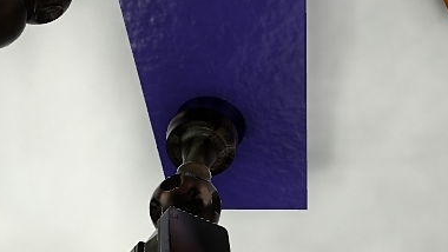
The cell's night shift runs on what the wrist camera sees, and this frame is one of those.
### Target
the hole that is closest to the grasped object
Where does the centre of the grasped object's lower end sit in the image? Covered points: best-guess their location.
(202, 137)
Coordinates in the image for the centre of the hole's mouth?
(209, 126)
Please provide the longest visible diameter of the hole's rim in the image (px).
72 px
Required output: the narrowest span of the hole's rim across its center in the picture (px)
57 px
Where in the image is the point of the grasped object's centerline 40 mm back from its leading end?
(190, 199)
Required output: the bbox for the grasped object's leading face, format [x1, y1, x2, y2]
[167, 106, 238, 165]
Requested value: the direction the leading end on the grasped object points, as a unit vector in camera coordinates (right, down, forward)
[0.09, -0.62, 0.78]
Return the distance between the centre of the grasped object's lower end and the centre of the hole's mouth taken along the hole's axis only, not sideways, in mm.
8.1 mm
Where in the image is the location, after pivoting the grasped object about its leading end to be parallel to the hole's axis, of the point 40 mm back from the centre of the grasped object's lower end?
(187, 205)
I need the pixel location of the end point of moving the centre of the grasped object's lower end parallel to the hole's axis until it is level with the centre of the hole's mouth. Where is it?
(205, 125)
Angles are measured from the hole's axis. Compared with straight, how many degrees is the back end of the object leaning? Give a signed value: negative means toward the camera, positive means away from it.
-4.7°
